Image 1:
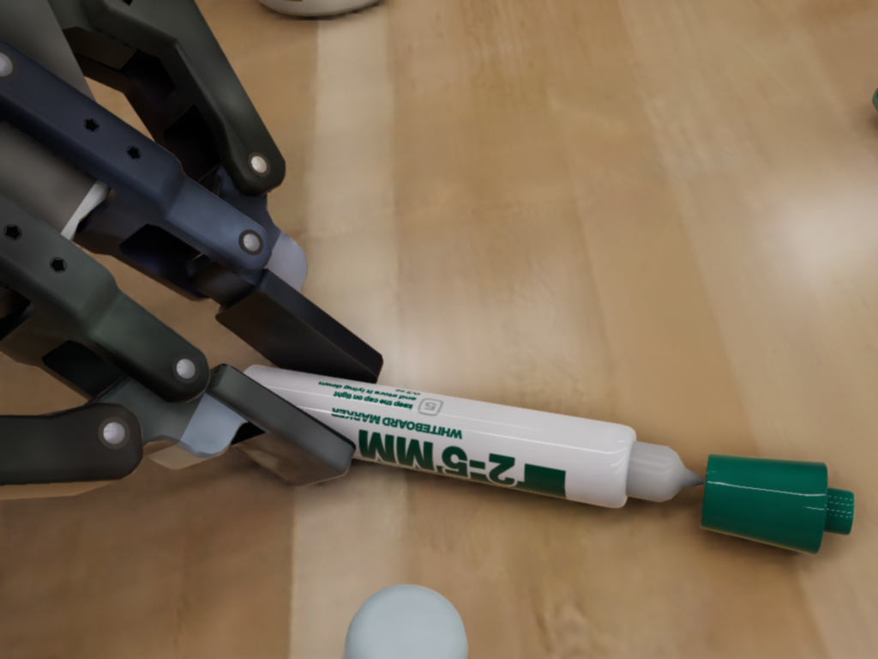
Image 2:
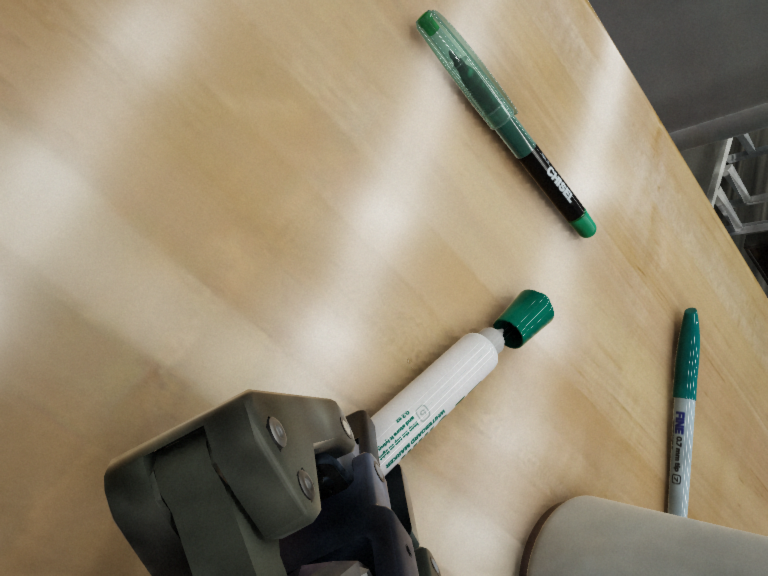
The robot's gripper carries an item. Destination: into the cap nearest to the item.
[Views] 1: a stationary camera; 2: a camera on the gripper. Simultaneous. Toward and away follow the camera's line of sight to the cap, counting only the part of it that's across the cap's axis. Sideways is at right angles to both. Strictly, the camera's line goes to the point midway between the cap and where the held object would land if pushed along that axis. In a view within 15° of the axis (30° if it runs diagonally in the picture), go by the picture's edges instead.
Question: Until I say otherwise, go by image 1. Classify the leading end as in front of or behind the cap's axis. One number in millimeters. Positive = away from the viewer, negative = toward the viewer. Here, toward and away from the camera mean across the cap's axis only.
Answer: 2.2
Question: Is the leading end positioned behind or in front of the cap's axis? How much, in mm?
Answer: behind, 2.2 mm
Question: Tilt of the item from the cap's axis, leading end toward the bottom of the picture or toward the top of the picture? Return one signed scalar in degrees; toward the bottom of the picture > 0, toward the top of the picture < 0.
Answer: 1.4
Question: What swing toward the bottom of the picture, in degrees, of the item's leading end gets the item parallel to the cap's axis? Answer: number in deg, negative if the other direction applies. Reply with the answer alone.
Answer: -1.4
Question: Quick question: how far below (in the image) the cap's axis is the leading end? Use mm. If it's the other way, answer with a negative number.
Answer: -1.7
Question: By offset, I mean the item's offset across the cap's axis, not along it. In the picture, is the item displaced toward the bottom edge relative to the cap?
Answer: No
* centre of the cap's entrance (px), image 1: (704, 490)
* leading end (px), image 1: (703, 481)
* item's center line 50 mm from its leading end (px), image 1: (471, 440)
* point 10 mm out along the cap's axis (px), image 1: (654, 482)
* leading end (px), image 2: (502, 329)
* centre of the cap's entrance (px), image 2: (507, 334)
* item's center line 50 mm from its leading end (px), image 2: (426, 401)
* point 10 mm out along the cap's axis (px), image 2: (494, 347)
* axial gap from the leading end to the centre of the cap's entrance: 0.3 mm
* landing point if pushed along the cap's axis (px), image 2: (503, 329)
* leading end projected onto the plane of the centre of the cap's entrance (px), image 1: (705, 481)
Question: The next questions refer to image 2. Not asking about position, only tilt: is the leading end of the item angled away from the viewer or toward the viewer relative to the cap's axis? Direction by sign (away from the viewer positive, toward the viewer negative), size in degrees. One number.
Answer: 1.1
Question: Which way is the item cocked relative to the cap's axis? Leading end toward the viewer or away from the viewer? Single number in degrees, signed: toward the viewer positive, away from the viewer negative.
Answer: -1.1
